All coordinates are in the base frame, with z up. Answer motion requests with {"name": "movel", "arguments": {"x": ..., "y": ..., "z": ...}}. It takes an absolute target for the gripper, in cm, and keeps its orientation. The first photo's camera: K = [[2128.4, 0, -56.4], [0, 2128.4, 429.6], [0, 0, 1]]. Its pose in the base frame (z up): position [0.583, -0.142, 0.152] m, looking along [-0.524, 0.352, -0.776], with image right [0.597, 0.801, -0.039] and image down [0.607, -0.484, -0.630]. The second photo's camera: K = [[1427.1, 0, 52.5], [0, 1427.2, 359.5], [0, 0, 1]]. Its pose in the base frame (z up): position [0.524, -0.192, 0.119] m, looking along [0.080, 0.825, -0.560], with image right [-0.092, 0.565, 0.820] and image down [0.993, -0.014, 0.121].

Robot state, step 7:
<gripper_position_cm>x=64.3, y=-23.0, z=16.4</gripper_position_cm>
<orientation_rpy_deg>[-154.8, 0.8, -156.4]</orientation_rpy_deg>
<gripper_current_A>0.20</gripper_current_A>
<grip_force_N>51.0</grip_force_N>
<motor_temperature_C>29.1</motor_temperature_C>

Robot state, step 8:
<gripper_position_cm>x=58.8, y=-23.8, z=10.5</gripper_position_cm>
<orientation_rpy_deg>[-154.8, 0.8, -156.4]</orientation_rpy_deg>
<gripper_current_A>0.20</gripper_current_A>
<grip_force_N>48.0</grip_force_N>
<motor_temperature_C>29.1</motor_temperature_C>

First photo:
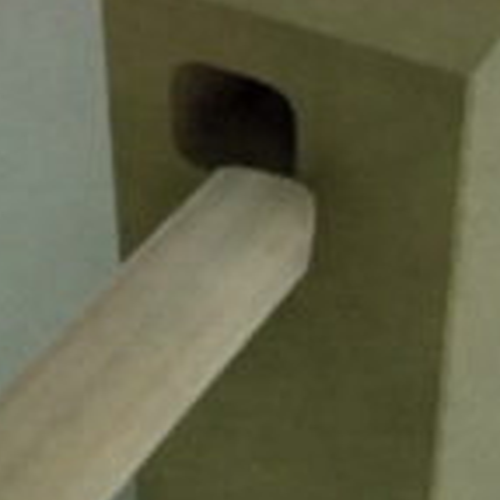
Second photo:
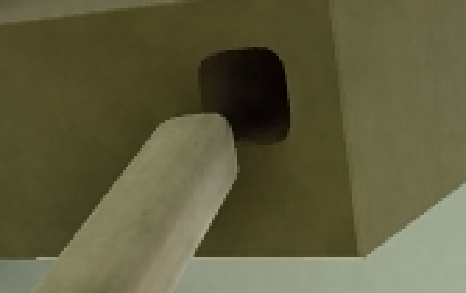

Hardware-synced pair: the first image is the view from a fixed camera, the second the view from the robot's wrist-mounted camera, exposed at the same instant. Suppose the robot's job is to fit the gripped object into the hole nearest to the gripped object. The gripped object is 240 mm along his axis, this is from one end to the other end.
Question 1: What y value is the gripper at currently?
-23.8 cm
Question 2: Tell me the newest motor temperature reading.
29.1 C
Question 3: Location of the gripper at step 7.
x=64.3, y=-23.0, z=16.4
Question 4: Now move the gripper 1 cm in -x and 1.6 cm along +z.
{"name": "movel", "arguments": {"x": 57.8, "y": -23.8, "z": 12.1}}
